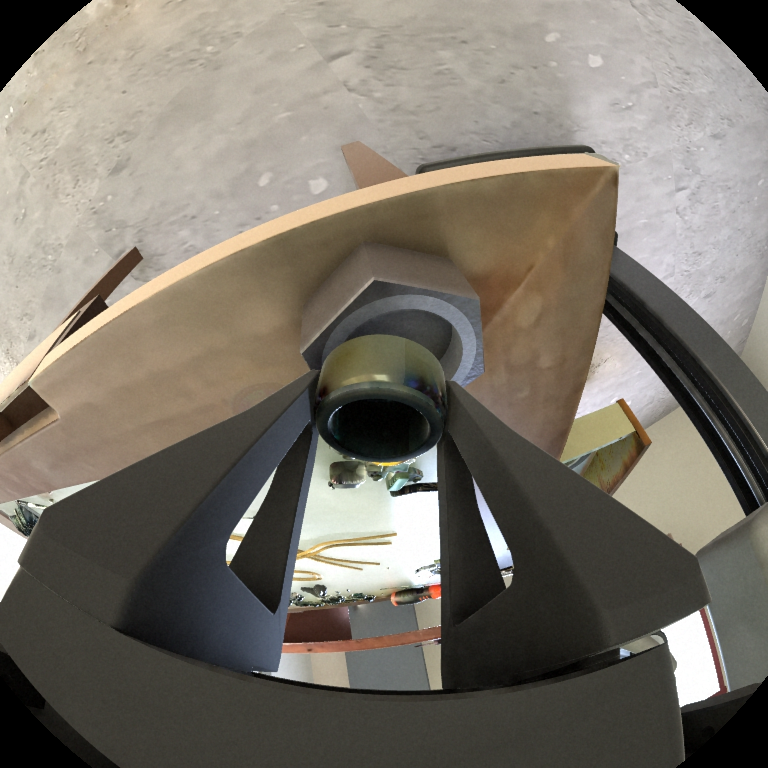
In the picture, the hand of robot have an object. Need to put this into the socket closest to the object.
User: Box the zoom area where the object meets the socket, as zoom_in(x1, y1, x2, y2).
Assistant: zoom_in(240, 260, 510, 530)
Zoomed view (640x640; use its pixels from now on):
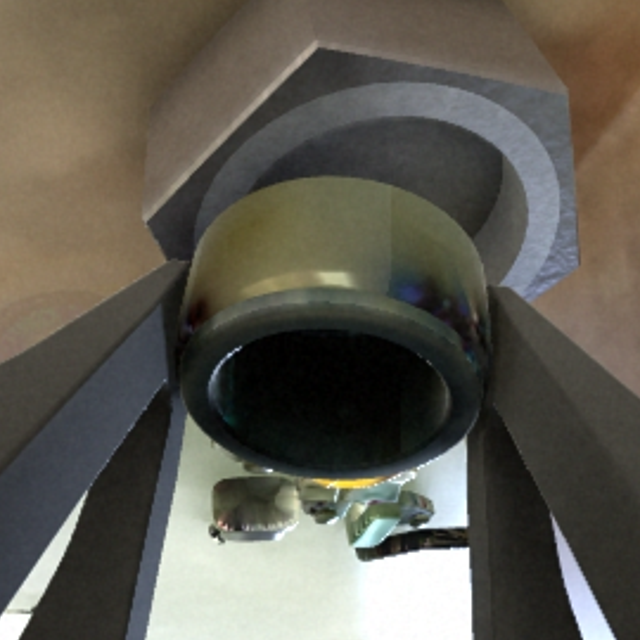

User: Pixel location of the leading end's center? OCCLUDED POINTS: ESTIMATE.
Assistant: (337, 286)

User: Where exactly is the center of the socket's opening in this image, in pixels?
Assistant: (382, 245)

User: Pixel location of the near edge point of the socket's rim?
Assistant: (356, 121)

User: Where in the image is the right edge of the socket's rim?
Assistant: (528, 210)

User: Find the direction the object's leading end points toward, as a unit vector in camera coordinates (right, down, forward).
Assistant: [0.05, -0.73, 0.68]

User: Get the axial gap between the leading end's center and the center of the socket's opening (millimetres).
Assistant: 4.3 mm

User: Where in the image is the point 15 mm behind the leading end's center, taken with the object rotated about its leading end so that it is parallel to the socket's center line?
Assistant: (358, 383)

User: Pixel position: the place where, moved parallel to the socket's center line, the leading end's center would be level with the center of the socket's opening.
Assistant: (332, 262)

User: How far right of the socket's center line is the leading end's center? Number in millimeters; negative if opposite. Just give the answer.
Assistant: -6.5

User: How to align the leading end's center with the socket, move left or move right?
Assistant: Right

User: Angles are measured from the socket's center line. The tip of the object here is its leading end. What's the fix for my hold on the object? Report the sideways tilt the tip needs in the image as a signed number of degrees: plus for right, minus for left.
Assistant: -11°

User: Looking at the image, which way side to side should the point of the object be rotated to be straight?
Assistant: Left
